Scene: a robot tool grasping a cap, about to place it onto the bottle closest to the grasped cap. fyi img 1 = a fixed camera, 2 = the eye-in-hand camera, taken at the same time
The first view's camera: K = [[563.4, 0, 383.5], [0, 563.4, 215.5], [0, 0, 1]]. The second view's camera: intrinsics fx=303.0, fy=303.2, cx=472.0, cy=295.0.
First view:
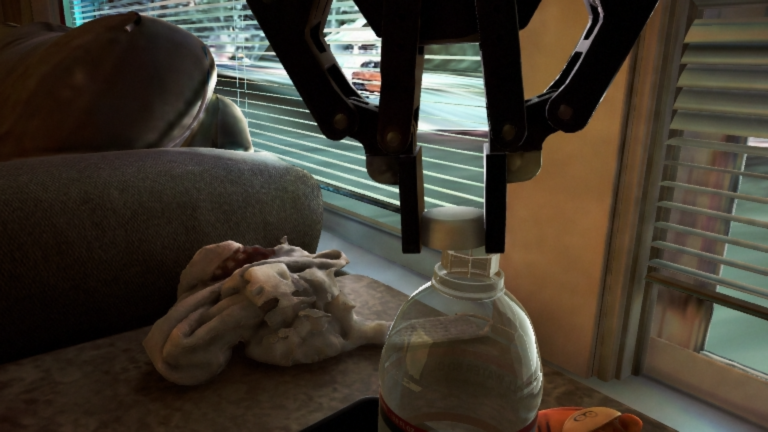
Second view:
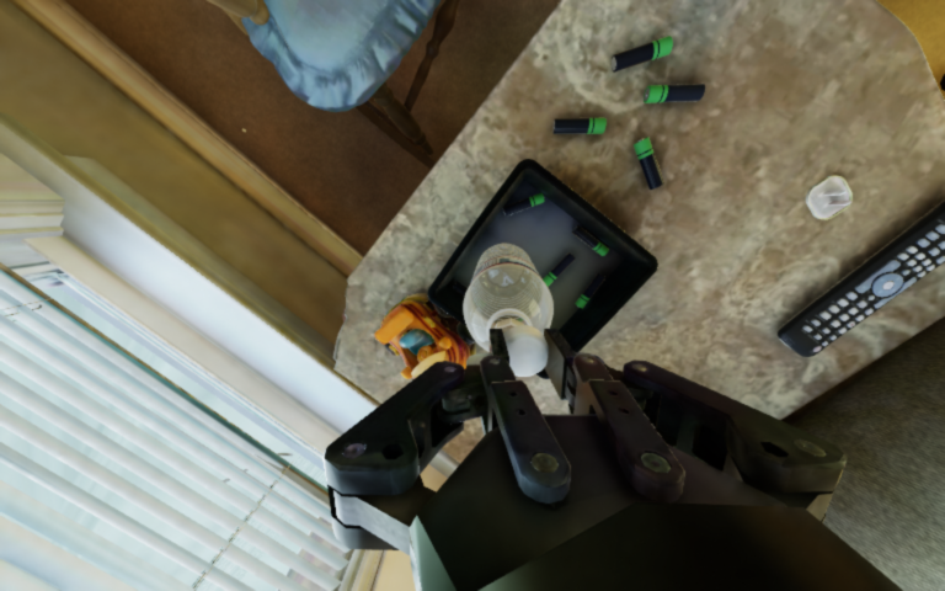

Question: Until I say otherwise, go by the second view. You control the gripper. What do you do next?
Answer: Swing the cap's tail end 5° left and 3° towards the camera, pivoting on its leading end. Shift the cap 6 mm left and 4 mm towards the camera. Then guide it straight on.
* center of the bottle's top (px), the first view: (471, 248)
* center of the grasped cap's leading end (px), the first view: (454, 240)
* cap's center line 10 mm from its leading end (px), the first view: (453, 215)
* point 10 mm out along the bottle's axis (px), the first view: (473, 223)
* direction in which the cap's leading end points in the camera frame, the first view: [0.05, 0.97, 0.23]
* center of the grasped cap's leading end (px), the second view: (521, 346)
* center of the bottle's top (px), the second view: (510, 340)
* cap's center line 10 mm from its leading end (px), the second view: (525, 355)
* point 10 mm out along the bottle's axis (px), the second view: (510, 348)
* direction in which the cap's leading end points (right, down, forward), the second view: [-0.01, -0.33, 0.95]
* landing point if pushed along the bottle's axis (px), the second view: (521, 345)
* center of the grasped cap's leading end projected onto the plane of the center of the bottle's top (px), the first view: (453, 244)
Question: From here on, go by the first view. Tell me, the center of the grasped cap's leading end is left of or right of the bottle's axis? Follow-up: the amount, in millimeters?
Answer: left, 7 mm
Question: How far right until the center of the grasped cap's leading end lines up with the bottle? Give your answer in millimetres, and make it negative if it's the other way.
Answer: 7
